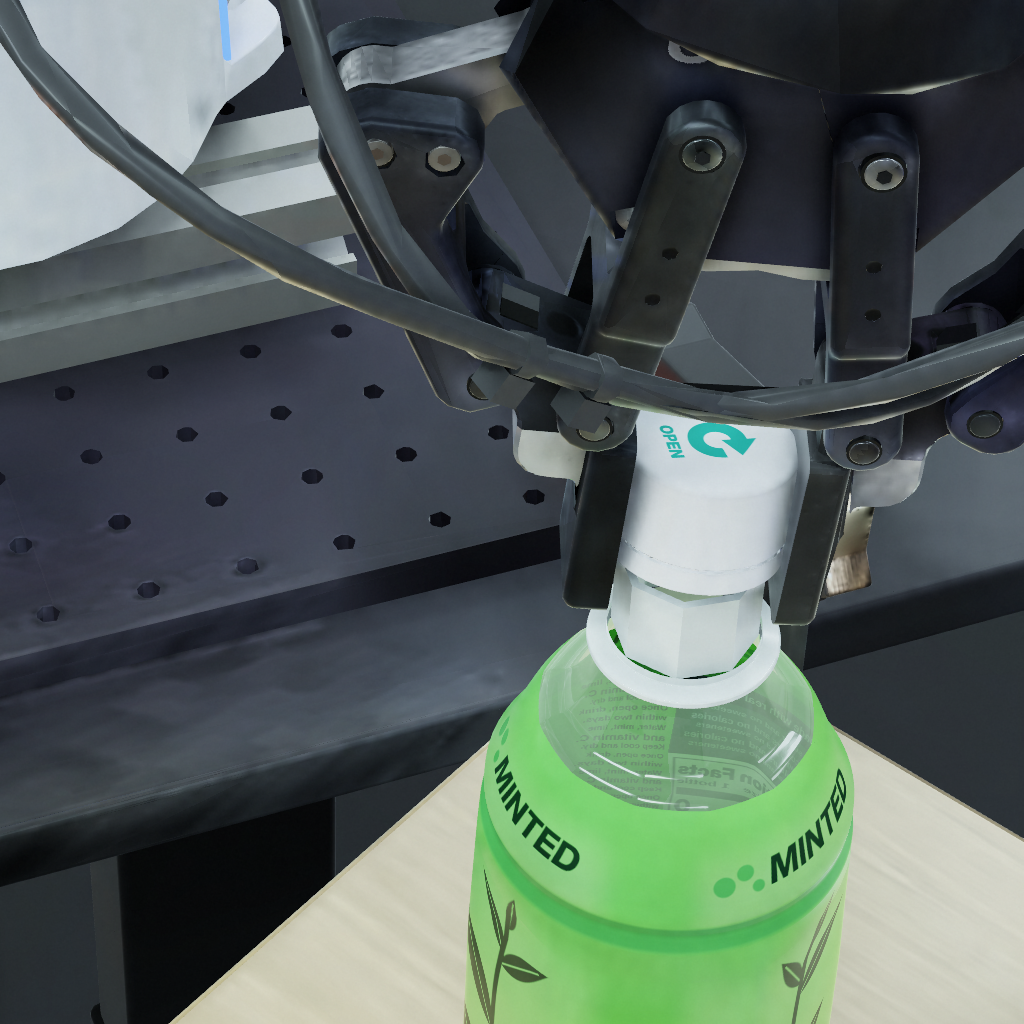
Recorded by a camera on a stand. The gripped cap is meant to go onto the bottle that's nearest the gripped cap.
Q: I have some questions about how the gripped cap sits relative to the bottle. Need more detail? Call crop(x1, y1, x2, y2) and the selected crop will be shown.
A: crop(580, 370, 870, 660)
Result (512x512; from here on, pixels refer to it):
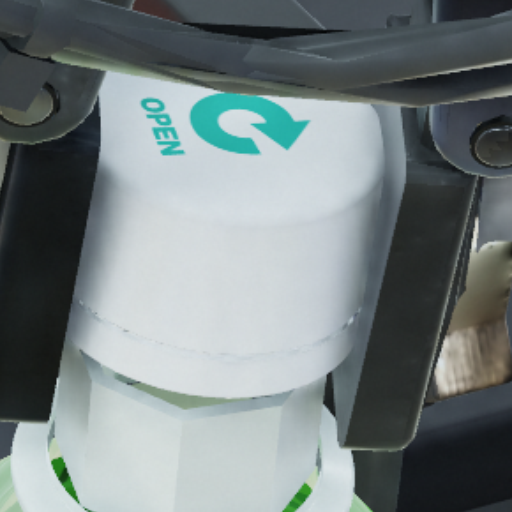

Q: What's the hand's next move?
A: Swing the gripped cap's rear end 3.3° left and 8.1° to the near side, pivoting on its lower end. Then guide it straight on.
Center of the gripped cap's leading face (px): (200, 303)
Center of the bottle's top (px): (198, 327)
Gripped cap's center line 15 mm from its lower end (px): (222, 172)
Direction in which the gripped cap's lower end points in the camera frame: [-0.11, 0.80, 0.59]
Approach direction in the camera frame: [-0.03, 0.72, 0.69]
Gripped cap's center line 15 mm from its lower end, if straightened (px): (211, 185)
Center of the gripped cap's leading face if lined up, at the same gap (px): (200, 304)
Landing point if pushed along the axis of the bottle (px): (198, 325)
